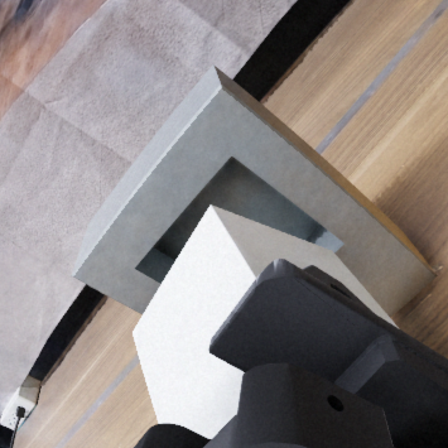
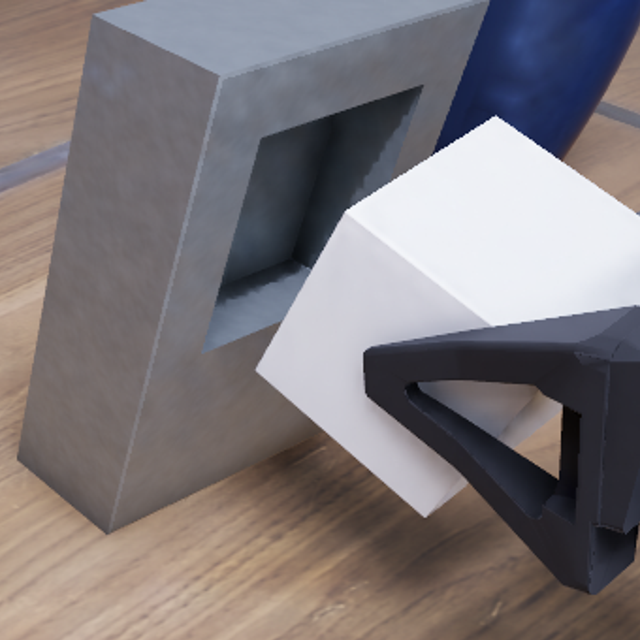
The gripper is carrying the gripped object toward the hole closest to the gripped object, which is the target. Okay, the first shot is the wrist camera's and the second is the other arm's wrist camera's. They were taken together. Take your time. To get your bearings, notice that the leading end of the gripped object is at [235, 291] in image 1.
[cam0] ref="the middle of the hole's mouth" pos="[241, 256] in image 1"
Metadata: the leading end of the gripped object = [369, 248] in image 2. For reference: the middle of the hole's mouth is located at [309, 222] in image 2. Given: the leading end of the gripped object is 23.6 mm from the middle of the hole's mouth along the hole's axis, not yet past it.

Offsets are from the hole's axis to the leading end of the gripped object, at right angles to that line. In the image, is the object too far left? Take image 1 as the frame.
Yes

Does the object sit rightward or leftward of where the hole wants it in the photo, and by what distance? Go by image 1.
Leftward, 5.3 mm

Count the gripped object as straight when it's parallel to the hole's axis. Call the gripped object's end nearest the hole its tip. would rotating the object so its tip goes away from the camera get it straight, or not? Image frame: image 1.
yes

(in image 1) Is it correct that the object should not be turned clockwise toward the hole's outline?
No

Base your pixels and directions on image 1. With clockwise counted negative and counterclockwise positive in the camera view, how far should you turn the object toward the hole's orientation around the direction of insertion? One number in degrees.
-8°

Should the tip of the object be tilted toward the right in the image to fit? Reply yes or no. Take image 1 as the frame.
yes

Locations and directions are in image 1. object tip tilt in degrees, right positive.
-14
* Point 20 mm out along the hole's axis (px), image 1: [247, 284]
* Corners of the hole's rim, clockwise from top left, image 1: [231, 155], [344, 243], [248, 331], [134, 268]
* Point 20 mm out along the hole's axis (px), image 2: [363, 251]
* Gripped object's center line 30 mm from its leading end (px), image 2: [453, 314]
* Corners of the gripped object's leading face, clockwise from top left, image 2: [345, 210], [496, 114], [389, 279], [254, 370]
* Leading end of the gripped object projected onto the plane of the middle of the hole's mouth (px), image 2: [305, 214]
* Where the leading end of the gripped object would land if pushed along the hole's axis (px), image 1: [229, 257]
